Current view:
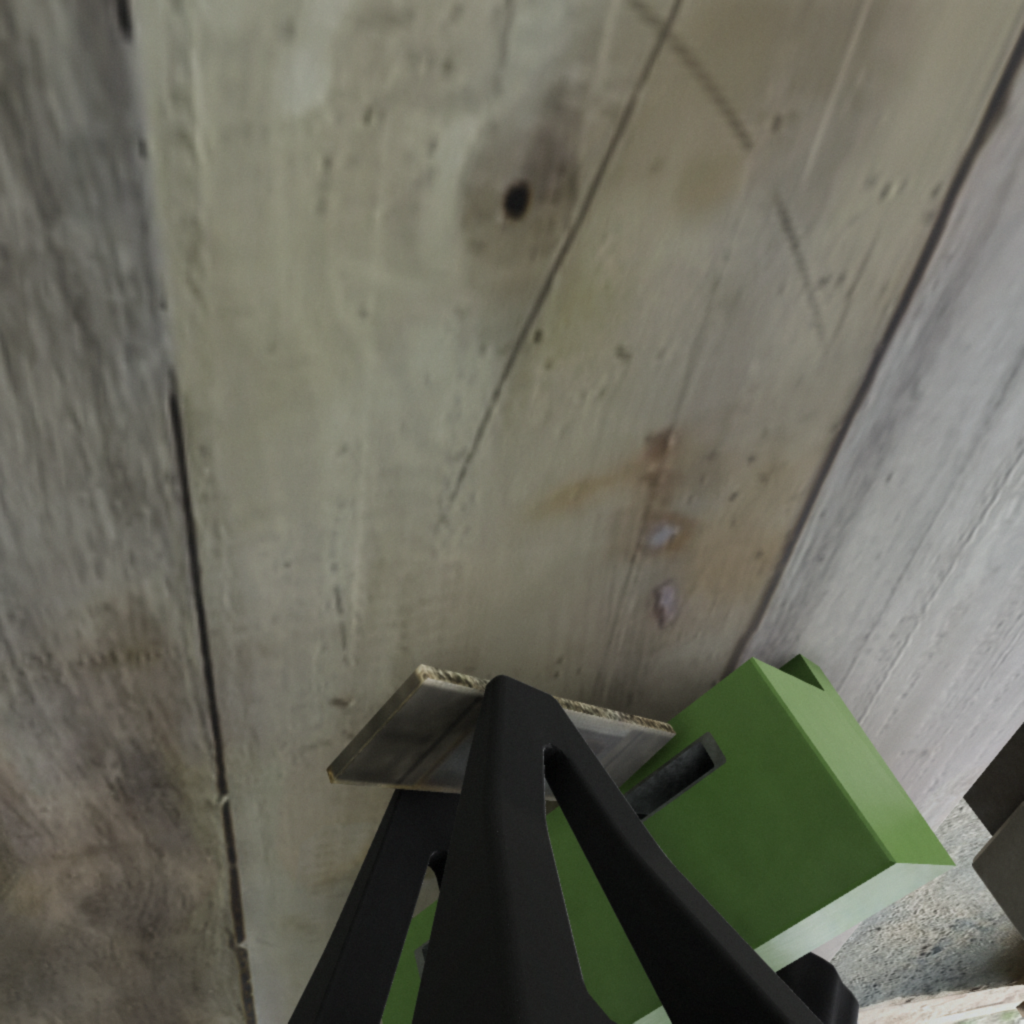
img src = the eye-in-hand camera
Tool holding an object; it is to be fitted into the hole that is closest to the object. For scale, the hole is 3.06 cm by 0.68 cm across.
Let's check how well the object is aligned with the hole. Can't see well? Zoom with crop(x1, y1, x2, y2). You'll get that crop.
crop(290, 430, 830, 970)
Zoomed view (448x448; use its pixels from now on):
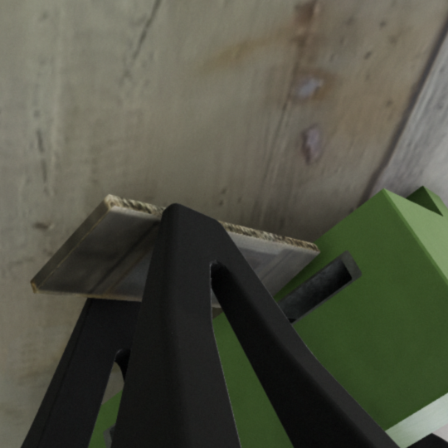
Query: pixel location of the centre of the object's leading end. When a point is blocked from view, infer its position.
(286,277)
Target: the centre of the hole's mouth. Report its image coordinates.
(306,297)
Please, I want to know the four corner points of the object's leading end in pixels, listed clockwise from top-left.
(252,301), (315,243), (321,252), (258,311)
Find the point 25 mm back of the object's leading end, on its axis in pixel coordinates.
(236,270)
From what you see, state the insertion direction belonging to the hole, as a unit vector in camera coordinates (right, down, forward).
[0.65, 0.34, 0.68]
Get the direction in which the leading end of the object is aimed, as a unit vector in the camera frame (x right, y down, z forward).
[0.64, 0.32, 0.70]
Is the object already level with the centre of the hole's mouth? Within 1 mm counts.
No
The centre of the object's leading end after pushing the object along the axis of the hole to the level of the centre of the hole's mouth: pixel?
(294,279)
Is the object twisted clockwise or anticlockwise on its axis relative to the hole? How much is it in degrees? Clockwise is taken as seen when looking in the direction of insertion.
5° anticlockwise
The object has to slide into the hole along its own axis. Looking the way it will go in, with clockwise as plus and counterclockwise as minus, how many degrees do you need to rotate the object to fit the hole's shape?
+5°
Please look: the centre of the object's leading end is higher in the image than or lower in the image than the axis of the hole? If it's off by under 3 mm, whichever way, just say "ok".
Higher
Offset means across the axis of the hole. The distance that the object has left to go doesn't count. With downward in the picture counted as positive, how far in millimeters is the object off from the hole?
-4.5 mm
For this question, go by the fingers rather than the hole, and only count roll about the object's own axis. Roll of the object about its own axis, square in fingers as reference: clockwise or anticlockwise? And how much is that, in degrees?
9° anticlockwise
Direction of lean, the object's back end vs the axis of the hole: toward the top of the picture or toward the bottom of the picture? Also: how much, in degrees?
1° down
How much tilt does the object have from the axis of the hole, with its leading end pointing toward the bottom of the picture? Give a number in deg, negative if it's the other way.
-1
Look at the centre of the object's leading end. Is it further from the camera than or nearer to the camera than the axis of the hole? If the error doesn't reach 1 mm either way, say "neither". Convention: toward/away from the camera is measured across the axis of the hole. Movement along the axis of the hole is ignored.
Further
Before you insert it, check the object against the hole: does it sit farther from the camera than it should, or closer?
Farther
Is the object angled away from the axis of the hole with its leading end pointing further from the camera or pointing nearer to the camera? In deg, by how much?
1° further
